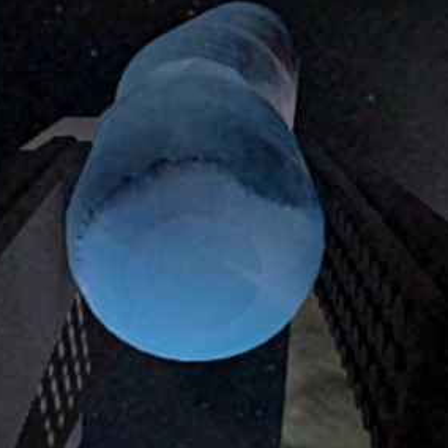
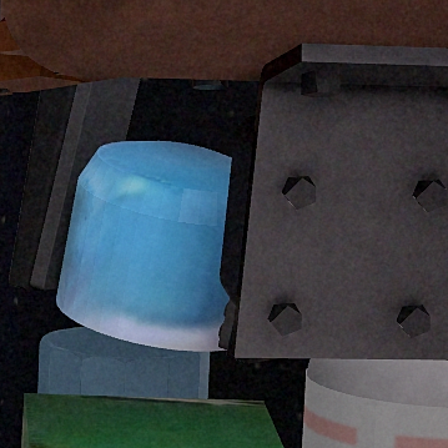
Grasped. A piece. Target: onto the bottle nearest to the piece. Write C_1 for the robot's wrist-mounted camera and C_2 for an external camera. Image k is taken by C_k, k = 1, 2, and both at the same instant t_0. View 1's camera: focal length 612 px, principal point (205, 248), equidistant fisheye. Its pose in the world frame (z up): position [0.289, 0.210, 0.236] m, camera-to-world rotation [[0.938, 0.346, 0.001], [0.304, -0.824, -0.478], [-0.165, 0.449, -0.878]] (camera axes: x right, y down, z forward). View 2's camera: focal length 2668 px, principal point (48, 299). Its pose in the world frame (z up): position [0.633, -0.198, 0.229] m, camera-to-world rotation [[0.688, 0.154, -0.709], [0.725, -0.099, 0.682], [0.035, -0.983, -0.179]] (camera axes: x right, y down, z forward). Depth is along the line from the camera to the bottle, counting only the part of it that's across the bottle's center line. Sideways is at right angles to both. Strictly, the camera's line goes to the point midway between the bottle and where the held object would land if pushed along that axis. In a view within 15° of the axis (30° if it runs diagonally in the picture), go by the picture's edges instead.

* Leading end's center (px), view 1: (196, 180)
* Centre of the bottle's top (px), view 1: (168, 167)
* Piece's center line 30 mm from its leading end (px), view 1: (194, 267)
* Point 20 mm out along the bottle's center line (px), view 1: (141, 208)
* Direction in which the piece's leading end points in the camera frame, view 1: [-0.01, -0.49, 0.87]
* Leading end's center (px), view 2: (155, 316)
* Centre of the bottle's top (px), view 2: (125, 341)
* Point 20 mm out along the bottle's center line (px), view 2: (129, 239)
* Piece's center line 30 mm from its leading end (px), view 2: (182, 167)
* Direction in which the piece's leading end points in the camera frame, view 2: [-0.16, 0.94, 0.29]
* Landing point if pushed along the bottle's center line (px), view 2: (153, 345)
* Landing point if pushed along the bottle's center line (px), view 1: (201, 169)
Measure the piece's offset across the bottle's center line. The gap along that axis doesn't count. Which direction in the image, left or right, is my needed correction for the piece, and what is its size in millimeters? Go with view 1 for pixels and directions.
Left, 6 mm
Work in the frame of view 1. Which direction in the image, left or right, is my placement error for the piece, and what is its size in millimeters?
Right, 6 mm
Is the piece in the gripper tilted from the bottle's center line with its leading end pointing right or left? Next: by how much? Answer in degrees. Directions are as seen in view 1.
Left, 10°
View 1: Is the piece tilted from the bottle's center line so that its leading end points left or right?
Left
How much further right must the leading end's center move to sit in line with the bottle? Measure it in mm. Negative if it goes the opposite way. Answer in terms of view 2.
-6
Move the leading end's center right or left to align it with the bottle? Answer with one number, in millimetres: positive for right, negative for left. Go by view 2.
-6
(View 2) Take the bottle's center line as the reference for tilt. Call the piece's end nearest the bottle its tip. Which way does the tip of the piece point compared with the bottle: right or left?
Left
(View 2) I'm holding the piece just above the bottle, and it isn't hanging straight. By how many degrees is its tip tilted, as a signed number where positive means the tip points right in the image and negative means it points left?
-8°
